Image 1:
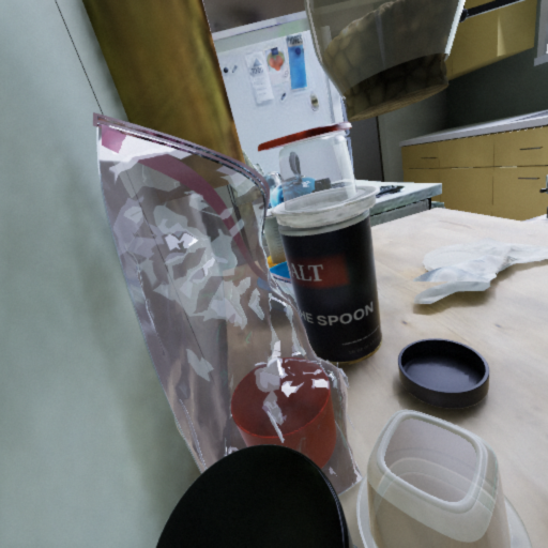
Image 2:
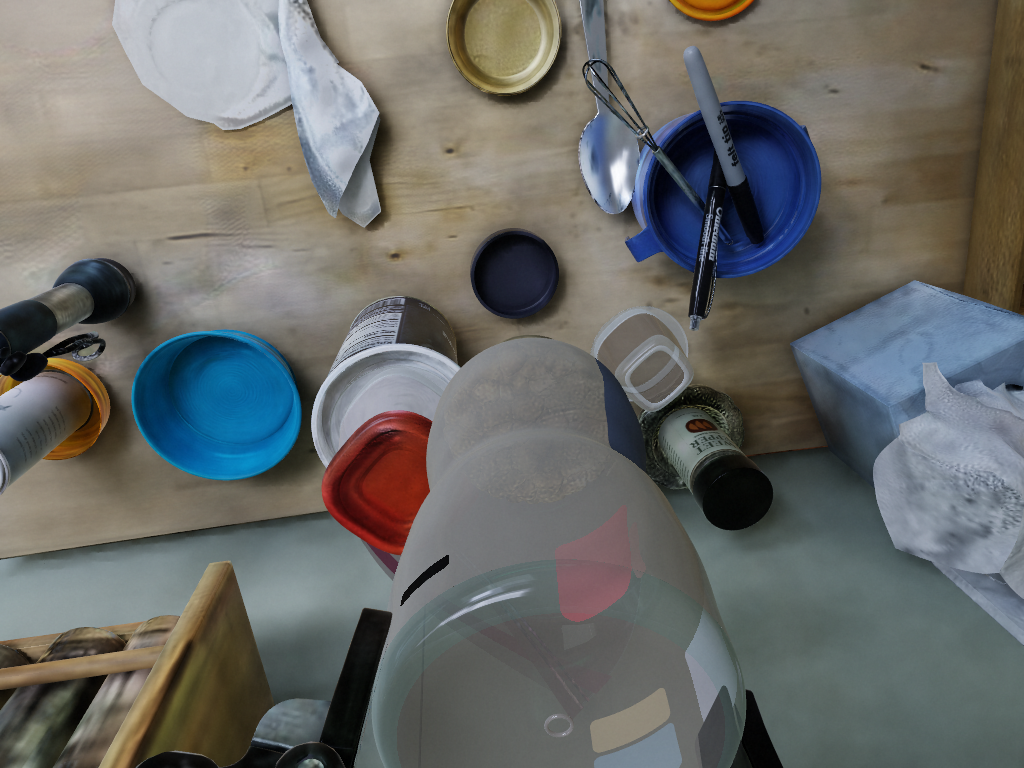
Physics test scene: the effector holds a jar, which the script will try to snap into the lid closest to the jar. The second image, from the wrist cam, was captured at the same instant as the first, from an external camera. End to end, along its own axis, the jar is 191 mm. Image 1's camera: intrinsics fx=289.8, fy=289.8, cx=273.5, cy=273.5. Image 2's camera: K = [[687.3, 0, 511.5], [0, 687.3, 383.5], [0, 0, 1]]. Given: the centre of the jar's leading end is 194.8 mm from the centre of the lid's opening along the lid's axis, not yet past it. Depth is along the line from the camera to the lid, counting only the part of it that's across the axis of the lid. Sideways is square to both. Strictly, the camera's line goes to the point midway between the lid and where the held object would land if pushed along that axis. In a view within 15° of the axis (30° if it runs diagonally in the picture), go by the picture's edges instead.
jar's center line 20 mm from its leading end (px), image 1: (389, 69)
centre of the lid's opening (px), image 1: (440, 362)
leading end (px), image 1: (395, 105)
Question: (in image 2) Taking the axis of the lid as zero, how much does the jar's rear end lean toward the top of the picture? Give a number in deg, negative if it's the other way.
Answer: -1.4
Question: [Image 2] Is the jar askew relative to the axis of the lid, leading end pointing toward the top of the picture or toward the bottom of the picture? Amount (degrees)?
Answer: 1.4° up
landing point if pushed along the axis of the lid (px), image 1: (415, 357)
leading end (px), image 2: (529, 392)
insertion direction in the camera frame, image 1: [0.24, 0.90, 0.36]
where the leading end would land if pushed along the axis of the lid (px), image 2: (497, 294)
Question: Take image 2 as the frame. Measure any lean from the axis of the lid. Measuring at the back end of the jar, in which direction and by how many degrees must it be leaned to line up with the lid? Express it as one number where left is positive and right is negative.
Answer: -5.1°
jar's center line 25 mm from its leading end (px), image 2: (531, 415)
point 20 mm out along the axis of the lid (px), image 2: (518, 281)
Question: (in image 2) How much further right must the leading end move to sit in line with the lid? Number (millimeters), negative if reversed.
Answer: 12.8
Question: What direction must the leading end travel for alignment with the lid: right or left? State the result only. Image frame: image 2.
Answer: right
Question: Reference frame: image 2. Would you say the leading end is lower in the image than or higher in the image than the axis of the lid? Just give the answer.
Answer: lower
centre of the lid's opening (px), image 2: (515, 275)
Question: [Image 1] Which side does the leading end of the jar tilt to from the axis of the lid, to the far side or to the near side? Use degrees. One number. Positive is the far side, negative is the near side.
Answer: -3.8
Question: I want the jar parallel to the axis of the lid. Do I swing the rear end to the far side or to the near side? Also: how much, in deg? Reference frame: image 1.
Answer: 3.8° to the near side
